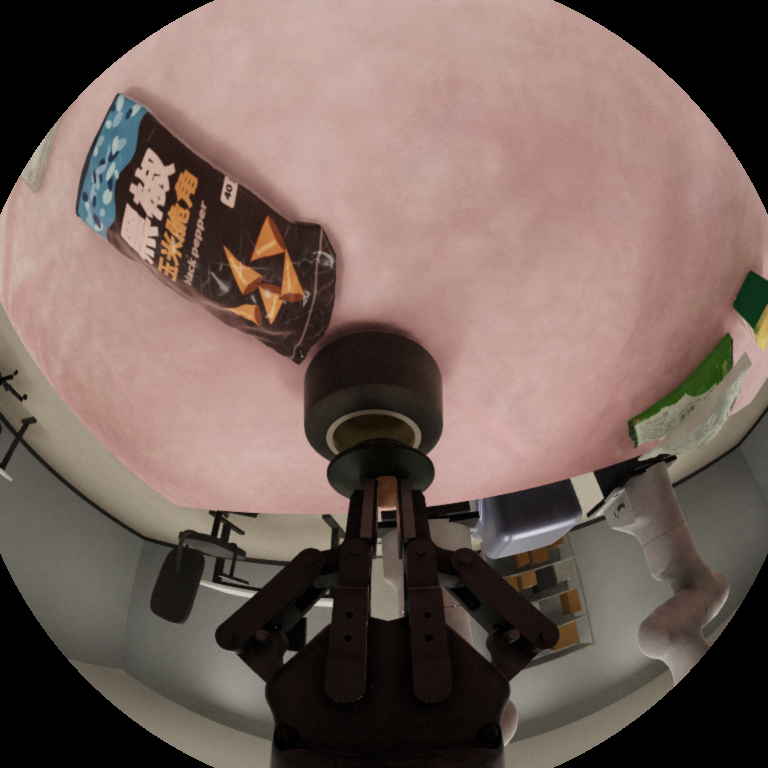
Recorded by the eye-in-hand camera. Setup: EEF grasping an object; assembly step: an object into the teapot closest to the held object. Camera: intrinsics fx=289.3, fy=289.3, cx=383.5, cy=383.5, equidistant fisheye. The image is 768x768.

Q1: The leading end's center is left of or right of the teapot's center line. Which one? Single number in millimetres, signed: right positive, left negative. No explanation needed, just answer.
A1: +3.7
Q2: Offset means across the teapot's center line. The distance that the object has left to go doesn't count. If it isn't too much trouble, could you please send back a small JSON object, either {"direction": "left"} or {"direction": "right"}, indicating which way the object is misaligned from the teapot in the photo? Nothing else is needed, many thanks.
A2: {"direction": "right"}
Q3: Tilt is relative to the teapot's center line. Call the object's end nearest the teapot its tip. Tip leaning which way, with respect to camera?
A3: Away from the camera.
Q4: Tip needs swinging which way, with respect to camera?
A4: Toward the camera.
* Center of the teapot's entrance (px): [373, 441]
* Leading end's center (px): [380, 460]
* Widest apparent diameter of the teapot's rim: 83 px
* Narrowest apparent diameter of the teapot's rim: 48 px
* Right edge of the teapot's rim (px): [415, 440]
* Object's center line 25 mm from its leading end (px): [381, 498]
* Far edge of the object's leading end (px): [380, 480]
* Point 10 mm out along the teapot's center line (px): [374, 455]
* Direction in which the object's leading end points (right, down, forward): [-0.02, -0.62, 0.79]
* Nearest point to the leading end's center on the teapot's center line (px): [374, 460]
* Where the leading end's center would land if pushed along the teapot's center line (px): [379, 442]
